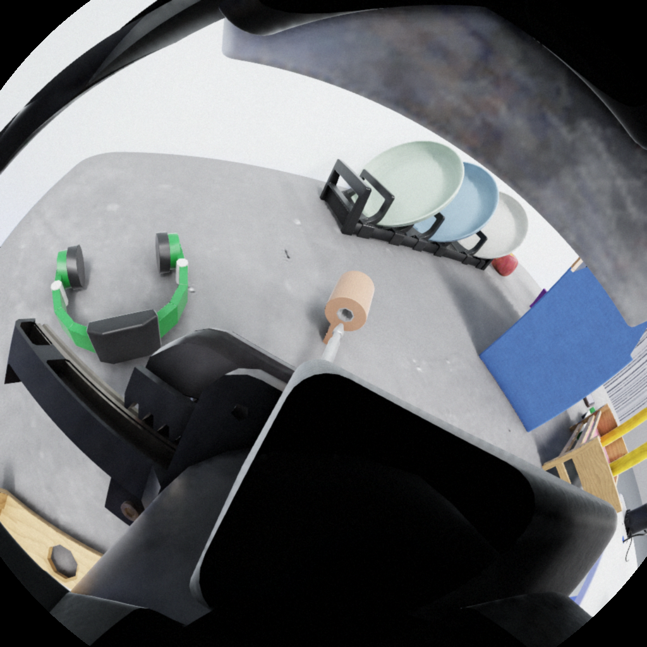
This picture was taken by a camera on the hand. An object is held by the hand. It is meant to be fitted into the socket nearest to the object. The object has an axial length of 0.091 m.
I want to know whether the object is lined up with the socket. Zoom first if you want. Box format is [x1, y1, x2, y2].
[300, 270, 400, 370]
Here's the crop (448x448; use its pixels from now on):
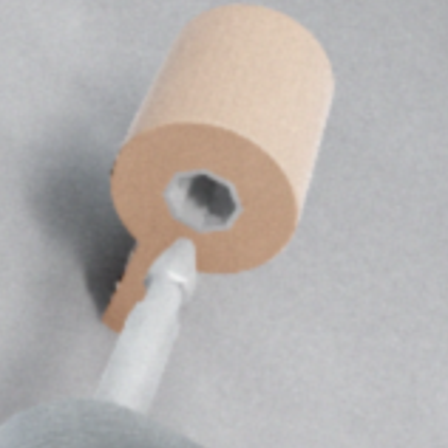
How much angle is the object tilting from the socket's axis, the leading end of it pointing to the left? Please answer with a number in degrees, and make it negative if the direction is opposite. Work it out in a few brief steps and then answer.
Leading end at (185, 243)
30 mm back along its center line: (130, 381)
If it were straight, that would be at (132, 381)
The difference has a component of 1.9 px to the left
At about 7.32 px/mm, that's 1.9 / 7.32 = 0.3 mm
Its rear end leans asin(0.3 / 30) = 1° that way, so its leading end points to the right
=> -1
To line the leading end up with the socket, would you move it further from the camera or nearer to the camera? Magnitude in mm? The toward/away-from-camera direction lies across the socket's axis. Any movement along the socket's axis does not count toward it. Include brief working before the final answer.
Leading end at (185, 243), socket at (202, 201)
Gap along the axis ≈ 13.9 mm
Pushed straight in, it lands at (205, 190)
Its miss has a component of 11.6 px nearer to the camera
Scale that way ≈ 4.69 px/mm
Offset = 11.6 / 4.69 = 2.5 mm
=> Further, 2.5 mm
